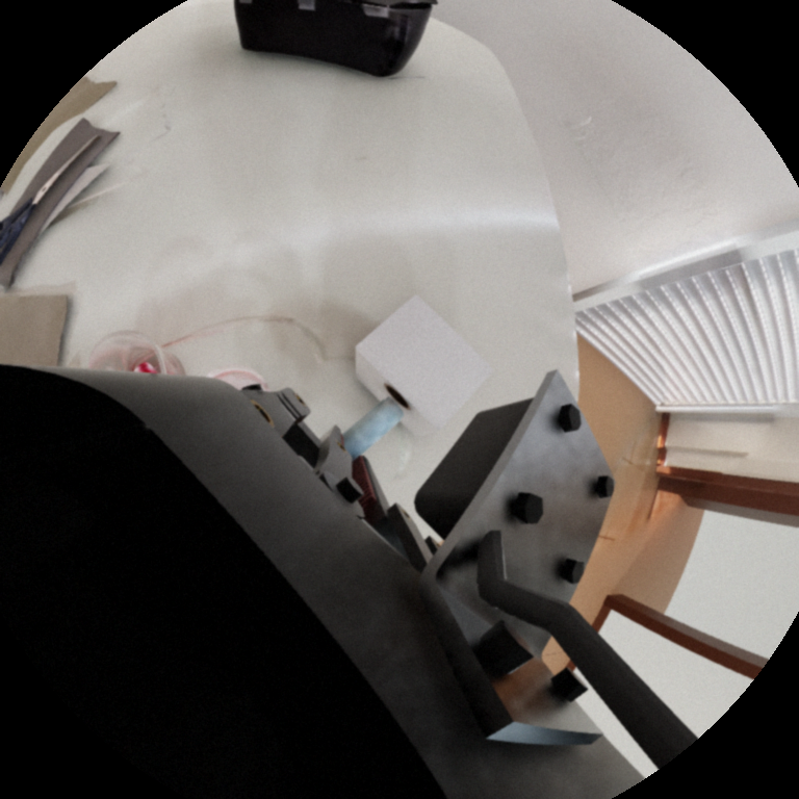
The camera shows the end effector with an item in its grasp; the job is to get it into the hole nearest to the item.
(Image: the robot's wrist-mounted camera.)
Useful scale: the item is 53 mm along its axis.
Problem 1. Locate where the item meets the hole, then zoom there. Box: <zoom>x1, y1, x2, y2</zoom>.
<zoom>310, 350, 420, 460</zoom>
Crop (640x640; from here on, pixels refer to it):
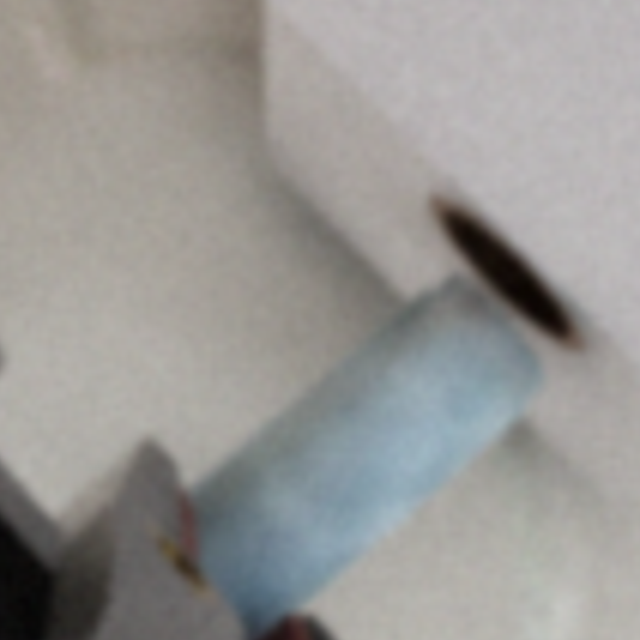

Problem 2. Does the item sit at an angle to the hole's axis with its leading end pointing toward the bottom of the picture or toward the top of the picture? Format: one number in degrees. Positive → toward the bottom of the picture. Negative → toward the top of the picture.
4
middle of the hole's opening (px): (506, 274)
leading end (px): (505, 323)
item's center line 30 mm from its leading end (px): (276, 522)
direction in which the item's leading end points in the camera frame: [0.75, -0.65, 0.15]
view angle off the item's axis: 82°
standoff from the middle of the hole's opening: 2.5 mm
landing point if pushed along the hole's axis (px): (522, 305)
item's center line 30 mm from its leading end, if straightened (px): (289, 537)
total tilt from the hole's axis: 5°
